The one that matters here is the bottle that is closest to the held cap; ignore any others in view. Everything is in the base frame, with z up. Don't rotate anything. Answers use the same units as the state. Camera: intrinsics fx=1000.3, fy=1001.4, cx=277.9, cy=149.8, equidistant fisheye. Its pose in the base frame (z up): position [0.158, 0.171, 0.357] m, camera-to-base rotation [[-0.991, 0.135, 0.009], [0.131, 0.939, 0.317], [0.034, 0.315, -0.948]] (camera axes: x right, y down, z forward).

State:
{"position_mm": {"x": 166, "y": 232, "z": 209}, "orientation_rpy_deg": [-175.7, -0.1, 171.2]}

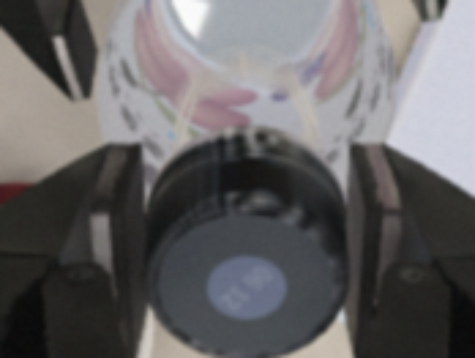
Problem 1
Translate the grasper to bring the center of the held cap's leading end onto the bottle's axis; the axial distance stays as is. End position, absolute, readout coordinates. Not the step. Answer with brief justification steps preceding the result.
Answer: Now at {"x": 166, "y": 232, "z": 209}
Move by {"x": -1, "y": -5, "z": 0}
x: 166 - 1 = 165
y: 232 - 5 = 227
z: 209 + 0 = 209
Answer: {"x": 165, "y": 227, "z": 209}
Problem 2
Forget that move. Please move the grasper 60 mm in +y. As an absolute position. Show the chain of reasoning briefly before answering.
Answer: Now at {"x": 166, "y": 232, "z": 209}
Move by {"x": 0, "y": 60, "z": 0}
x: 166 + 0 = 166
y: 232 + 60 = 292
z: 209 + 0 = 209
Answer: {"x": 166, "y": 292, "z": 209}
